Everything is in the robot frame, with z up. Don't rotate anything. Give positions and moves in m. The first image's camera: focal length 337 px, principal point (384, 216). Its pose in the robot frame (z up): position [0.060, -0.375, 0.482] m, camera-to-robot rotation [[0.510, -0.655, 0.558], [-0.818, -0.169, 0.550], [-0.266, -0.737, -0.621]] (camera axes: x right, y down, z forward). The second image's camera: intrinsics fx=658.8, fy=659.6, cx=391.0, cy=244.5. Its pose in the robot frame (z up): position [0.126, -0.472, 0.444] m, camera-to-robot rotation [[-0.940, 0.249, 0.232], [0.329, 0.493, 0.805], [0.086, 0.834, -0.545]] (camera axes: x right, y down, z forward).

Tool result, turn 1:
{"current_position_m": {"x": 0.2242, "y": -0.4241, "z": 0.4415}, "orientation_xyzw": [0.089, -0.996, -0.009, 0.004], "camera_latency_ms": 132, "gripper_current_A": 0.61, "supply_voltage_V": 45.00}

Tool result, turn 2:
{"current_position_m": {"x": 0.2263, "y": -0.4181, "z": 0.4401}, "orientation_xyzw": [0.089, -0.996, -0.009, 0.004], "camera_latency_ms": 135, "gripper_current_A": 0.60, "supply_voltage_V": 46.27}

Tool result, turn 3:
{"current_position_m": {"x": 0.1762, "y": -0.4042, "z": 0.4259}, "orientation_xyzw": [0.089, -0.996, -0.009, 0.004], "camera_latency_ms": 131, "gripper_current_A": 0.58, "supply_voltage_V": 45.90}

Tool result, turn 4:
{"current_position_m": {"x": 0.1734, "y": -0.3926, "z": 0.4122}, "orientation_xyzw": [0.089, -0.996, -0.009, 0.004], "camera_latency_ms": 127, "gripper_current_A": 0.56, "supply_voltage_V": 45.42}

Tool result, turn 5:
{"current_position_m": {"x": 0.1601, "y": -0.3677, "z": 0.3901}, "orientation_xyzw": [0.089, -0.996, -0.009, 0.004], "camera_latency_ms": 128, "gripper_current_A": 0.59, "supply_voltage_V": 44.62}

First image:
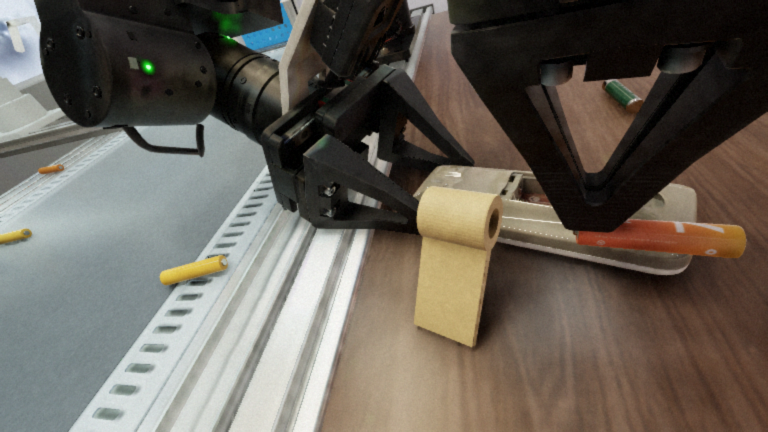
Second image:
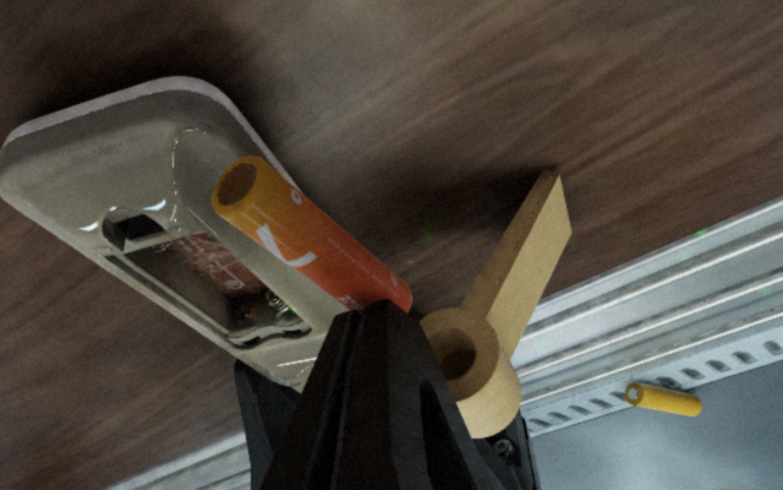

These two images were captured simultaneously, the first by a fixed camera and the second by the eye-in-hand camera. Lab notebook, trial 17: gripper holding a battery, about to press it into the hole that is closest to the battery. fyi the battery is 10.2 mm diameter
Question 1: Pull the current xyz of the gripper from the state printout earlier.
{"x": 0.1601, "y": -0.3677, "z": 0.3901}
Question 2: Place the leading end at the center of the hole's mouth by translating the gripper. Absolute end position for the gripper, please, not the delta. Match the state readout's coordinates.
{"x": 0.1564, "y": -0.3403, "z": 0.3898}
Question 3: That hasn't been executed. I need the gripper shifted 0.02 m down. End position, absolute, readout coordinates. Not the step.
{"x": 0.1601, "y": -0.3677, "z": 0.3701}
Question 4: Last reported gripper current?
0.59 A
